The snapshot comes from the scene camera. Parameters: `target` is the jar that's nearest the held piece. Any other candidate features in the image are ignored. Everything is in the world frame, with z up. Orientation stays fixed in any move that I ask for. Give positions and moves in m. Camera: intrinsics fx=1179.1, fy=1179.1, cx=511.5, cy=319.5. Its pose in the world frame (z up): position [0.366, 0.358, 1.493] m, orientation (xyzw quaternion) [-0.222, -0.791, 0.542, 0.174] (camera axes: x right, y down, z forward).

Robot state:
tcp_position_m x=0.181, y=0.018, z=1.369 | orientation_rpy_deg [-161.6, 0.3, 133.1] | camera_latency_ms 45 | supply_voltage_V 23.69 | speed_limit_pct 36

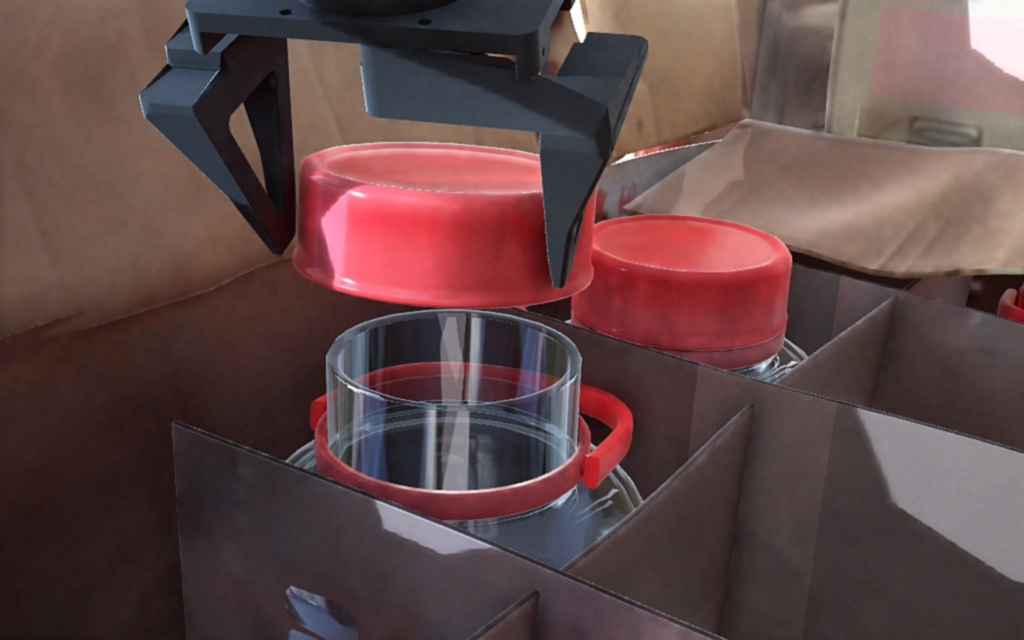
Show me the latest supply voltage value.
23.69 V
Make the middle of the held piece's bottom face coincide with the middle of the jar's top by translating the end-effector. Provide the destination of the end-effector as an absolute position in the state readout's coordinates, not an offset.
x=0.172, y=0.012, z=1.330
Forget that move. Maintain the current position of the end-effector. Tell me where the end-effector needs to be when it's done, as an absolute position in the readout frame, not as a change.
x=0.181, y=0.018, z=1.369
